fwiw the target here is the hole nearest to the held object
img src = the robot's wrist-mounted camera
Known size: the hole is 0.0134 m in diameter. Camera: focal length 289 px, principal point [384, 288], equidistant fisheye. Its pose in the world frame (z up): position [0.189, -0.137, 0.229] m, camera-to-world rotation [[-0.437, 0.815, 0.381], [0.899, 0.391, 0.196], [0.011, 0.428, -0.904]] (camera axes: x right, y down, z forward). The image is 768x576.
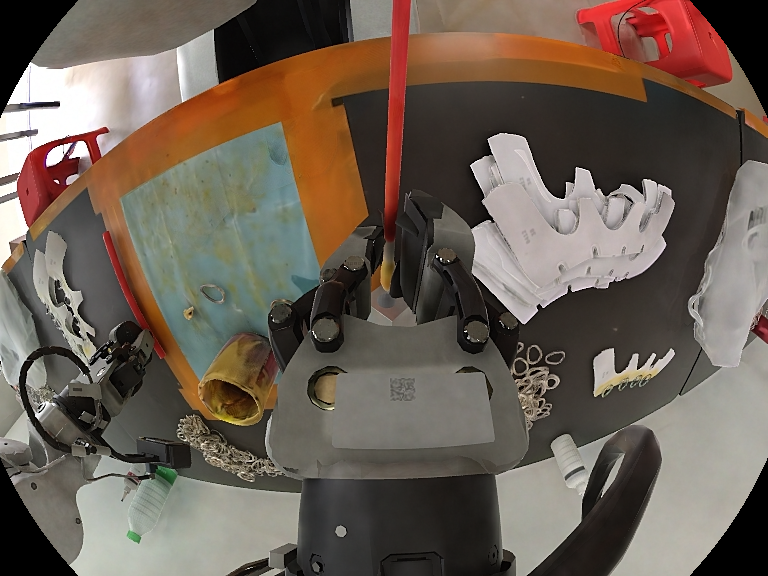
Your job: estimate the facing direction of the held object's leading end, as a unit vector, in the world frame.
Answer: [0.81, 0.37, -0.46]

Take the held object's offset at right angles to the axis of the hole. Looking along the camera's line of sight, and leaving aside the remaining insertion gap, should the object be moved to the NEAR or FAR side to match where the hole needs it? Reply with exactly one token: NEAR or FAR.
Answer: NEAR

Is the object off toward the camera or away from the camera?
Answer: away from the camera

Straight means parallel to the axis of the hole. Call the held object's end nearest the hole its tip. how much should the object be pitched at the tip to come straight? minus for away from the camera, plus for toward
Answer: +6°

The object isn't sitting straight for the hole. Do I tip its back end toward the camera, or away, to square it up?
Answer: Away

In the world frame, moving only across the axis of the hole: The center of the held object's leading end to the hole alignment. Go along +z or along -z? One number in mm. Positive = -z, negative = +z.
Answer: -3

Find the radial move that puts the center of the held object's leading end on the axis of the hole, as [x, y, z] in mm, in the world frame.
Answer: [1.2, 0.3, 3.2]

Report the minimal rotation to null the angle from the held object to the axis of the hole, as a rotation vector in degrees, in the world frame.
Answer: [3, -6, 0]

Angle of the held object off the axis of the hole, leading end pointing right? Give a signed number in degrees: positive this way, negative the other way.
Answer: -1

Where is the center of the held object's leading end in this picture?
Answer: [387, 291]

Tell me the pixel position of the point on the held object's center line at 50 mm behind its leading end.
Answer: [390, 237]

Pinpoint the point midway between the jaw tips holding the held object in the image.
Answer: [390, 223]

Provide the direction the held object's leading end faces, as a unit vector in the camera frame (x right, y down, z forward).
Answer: [-0.02, 0.61, 0.80]

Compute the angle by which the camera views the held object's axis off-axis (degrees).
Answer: 37°

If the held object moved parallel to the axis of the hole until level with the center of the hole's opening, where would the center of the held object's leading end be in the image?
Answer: [386, 296]

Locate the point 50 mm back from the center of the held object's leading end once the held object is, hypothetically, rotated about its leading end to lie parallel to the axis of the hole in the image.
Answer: [389, 231]

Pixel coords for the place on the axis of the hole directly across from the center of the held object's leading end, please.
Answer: [386, 295]
